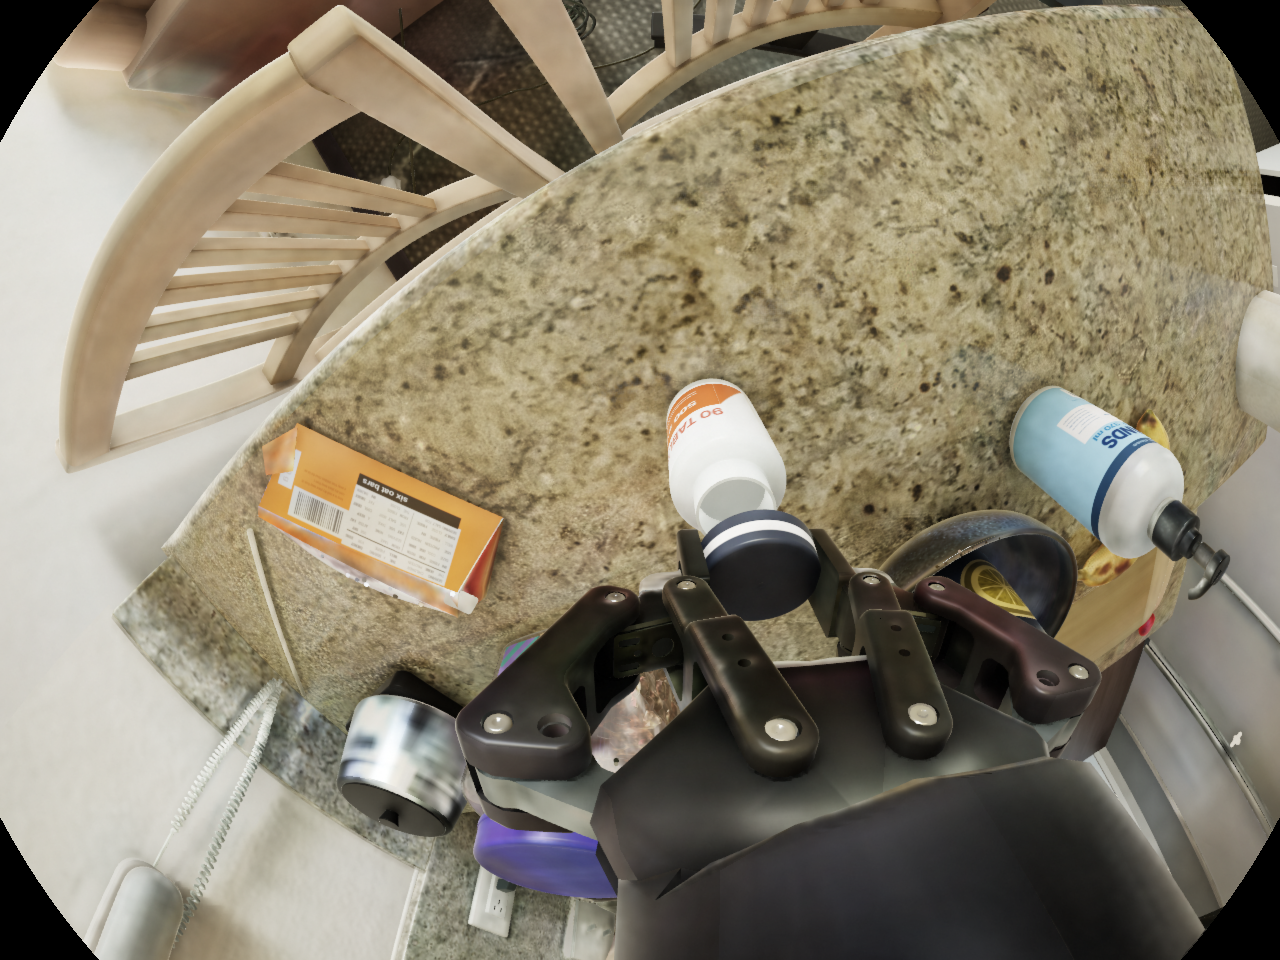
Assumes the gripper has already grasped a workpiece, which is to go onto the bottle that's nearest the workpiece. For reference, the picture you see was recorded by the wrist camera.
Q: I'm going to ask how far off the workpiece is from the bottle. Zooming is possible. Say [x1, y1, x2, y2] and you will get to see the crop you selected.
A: [640, 420, 860, 640]
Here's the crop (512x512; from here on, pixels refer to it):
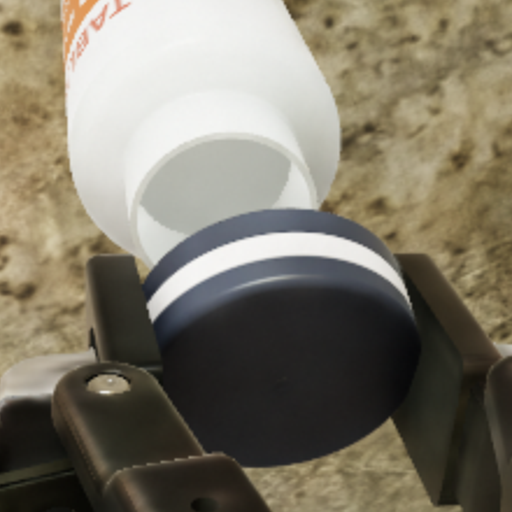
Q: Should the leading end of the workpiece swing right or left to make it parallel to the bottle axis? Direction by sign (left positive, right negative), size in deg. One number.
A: 3
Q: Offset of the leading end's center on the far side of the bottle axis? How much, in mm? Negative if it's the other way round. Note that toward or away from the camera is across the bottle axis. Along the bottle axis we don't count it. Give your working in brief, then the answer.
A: Leading end at (268, 310), bottle at (224, 216)
Gap along the axis ≈ 28.1 mm
Pushed straight on, it lands at (240, 211)
Its miss has a component of 1.0 px toward the camera
Scale that way ≈ 5.11 px/mm
Offset = 1.0 / 5.11 = 0.2 mm
So: -0.2
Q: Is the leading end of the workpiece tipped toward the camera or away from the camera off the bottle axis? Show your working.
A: If it were straight, the workpiece would be seen about 37° from end-on
It's seen about 47° from end-on
Its back end leans 47 - 37 = 10° away from the camera, so its leading end points toward the camera
So: Toward
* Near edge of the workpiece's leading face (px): (241, 211)
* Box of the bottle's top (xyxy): [130, 132, 317, 295]
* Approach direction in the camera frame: [0.03, -0.46, 0.89]
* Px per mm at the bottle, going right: 6.0
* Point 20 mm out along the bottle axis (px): (242, 284)
